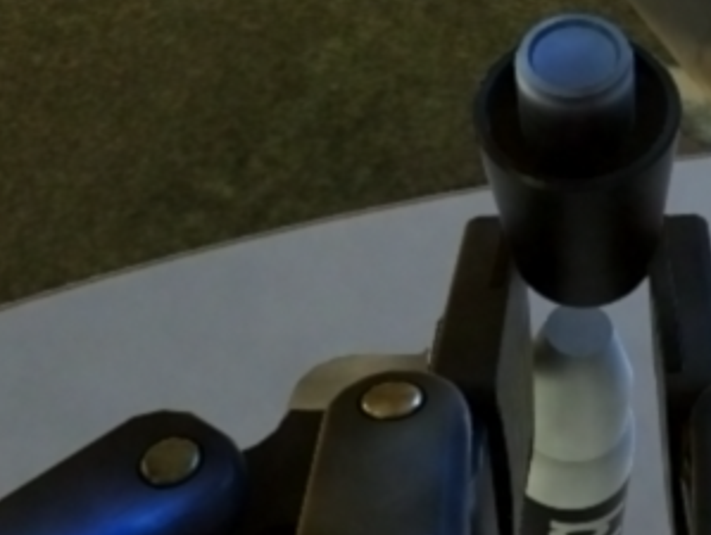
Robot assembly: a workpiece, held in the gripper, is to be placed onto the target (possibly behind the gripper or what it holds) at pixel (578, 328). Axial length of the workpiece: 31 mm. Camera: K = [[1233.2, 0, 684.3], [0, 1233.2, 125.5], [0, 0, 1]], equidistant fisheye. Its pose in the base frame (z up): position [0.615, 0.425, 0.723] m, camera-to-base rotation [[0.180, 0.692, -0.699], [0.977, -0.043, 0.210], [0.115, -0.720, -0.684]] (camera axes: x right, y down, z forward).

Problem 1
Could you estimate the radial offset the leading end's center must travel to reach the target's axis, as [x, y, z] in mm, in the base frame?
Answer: [-2.0, 0.5, 0.0]

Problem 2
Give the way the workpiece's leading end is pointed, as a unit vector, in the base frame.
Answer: [-0.12, 0.10, -0.99]

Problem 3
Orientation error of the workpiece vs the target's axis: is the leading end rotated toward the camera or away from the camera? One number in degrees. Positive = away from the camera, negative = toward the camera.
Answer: +8

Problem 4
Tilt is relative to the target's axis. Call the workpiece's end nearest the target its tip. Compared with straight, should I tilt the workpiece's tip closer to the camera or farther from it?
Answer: Closer to the camera.

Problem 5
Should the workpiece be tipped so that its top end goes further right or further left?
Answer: right

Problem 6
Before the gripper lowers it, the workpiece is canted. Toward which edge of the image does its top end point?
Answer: Left

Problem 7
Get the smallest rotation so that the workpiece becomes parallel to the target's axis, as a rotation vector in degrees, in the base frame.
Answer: [-6, -7, 0]

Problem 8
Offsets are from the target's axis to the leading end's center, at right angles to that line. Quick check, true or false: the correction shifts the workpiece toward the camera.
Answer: False

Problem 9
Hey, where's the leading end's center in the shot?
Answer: [584, 248]

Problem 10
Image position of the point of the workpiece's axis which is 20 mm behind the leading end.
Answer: [578, 129]

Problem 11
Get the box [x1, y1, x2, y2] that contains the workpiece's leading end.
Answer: [511, 188, 658, 311]

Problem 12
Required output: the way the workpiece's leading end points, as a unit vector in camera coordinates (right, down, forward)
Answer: [-0.03, 0.63, 0.78]

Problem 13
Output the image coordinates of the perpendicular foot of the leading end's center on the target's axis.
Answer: [586, 233]

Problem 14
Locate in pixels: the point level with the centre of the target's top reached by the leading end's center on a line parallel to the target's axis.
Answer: [576, 342]

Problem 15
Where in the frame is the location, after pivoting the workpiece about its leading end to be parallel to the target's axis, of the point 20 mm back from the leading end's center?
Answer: [596, 109]
